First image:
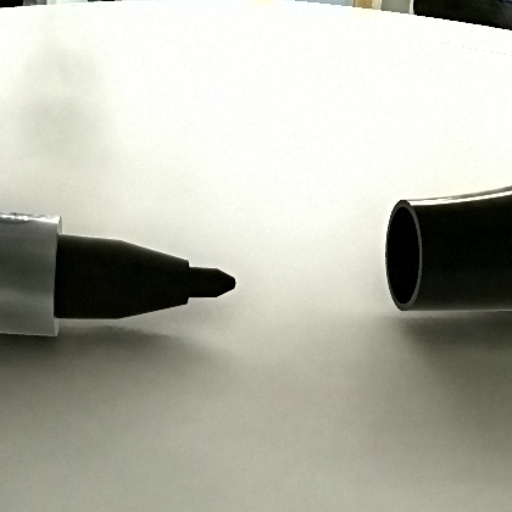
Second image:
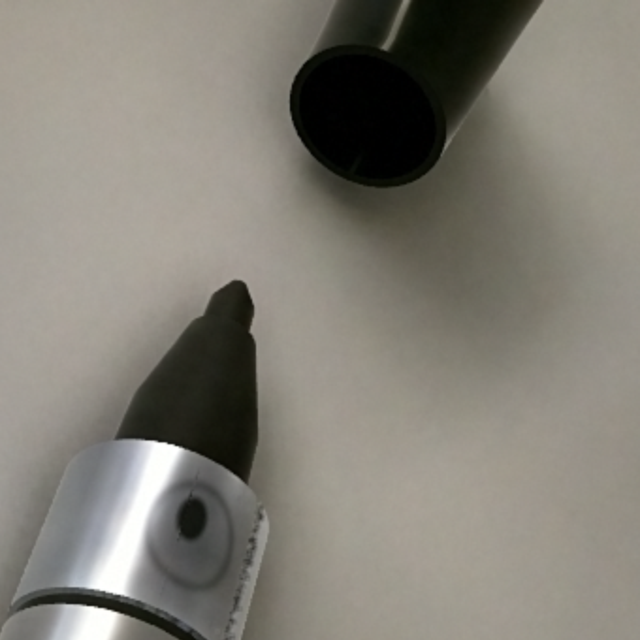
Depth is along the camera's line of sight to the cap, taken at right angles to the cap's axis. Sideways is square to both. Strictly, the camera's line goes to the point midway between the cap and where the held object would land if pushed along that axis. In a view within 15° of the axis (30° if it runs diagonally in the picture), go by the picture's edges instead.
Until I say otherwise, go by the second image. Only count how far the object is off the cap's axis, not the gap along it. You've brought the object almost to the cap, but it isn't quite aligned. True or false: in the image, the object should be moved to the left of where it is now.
False
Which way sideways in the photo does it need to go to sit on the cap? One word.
right
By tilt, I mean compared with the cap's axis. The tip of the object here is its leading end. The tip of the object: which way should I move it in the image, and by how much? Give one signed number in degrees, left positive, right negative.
-11°
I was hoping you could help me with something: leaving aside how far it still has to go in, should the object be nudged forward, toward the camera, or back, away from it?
forward
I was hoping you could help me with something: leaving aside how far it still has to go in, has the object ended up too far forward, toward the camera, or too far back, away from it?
back
